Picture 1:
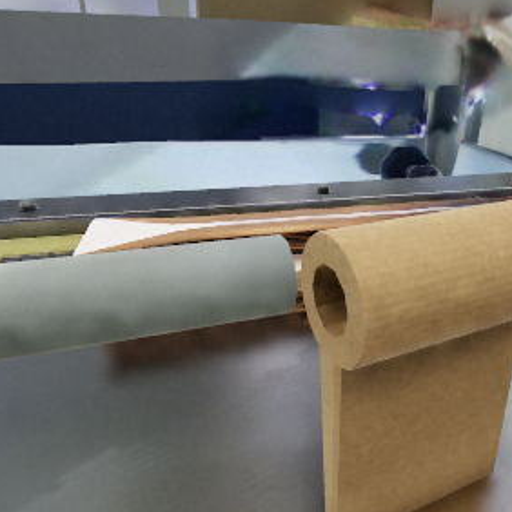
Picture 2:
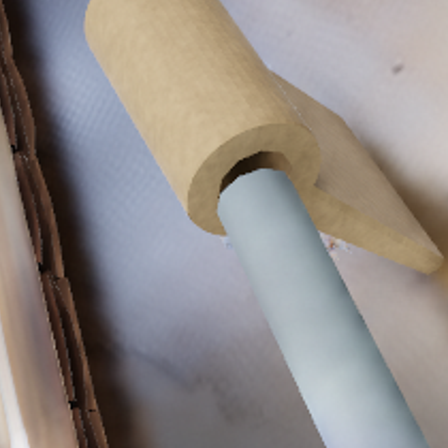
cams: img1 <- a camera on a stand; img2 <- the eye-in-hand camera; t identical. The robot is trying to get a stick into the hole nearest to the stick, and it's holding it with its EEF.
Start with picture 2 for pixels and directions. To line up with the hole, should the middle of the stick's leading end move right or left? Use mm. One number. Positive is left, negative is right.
-1.4
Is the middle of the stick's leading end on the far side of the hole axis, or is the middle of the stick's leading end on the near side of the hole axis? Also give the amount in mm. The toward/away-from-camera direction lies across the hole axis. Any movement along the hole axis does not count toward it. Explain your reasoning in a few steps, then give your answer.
Picture 2: leading end at (255, 198), hole at (255, 181)
Picture 1: leading end at (284, 273), hole at (328, 300)
Let g be the gap along the axis, d the offset away from picture 2's camera, and s the offset to the right in picture 2
s ≈ -1.4 mm
In picture 2 it looks 2.1 mm out along the axis: 0.77 g + 0.64 d = 2.1
In picture 1 it looks -5.8 mm across the axis (down is positive): 0.61 d + 0.79 s = -5.8
Solving: g = 9.1 mm, d = -7.7 mm
Final answer: 7.7 mm to the near side
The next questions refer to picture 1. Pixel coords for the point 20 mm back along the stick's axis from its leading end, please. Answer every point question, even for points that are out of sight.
(155, 291)
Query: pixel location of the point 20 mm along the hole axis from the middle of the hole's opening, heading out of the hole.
(219, 326)
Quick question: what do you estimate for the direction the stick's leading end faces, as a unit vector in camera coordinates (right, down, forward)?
[0.94, -0.10, 0.34]
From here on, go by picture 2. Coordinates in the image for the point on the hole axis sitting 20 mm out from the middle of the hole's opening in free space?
(308, 265)
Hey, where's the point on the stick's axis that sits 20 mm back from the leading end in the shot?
(302, 293)
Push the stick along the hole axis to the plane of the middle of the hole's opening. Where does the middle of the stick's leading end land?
(231, 161)
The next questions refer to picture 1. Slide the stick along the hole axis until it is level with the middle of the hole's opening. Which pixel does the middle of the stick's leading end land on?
(333, 264)
